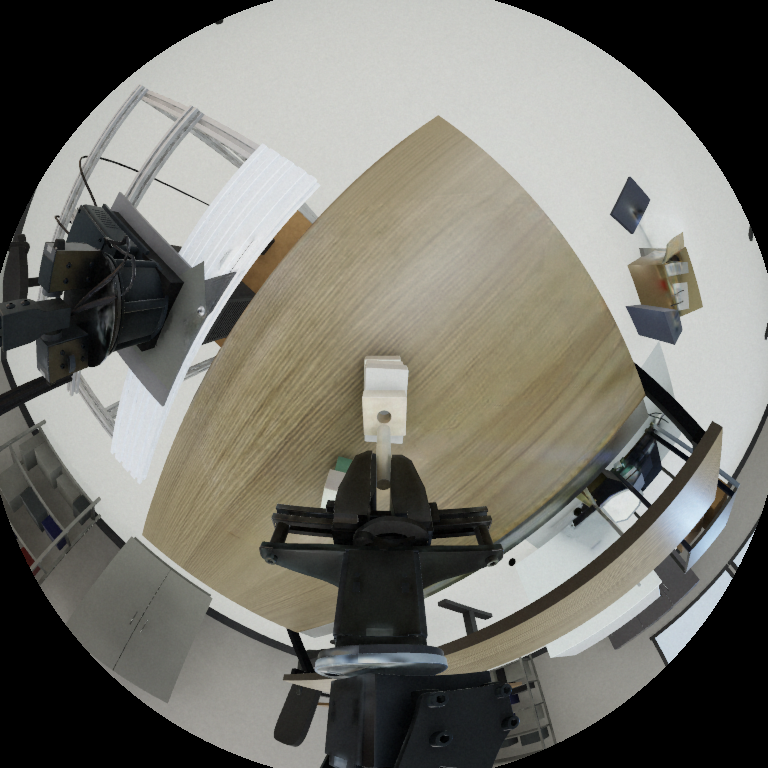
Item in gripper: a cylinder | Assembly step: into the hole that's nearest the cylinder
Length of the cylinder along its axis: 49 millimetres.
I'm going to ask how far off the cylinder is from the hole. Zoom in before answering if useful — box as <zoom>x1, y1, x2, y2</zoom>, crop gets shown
<zoom>330, 380, 430, 480</zoom>
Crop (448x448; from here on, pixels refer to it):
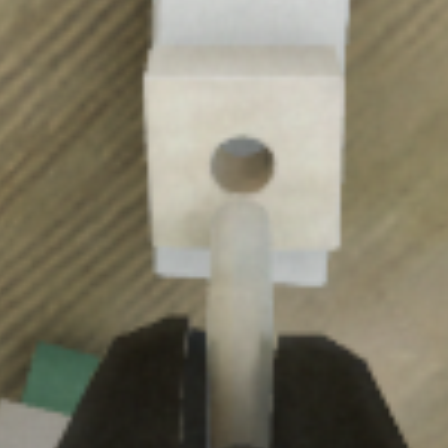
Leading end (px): (241, 222)
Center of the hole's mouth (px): (242, 166)
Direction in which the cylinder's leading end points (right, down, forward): [0.00, -0.46, 0.89]
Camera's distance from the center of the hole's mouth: 18.9 cm
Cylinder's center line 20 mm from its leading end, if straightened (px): (240, 290)
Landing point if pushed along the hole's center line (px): (241, 195)
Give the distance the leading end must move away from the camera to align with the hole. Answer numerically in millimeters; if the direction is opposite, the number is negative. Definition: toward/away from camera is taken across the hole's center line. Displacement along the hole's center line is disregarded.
-4.9
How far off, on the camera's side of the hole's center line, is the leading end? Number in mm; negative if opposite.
-4.9
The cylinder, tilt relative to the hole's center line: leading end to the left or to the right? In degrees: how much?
0°
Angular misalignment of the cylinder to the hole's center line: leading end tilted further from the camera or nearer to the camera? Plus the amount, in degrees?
10° nearer
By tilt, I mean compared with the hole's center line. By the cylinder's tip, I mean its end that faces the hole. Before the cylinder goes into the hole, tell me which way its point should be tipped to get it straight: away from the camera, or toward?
Away
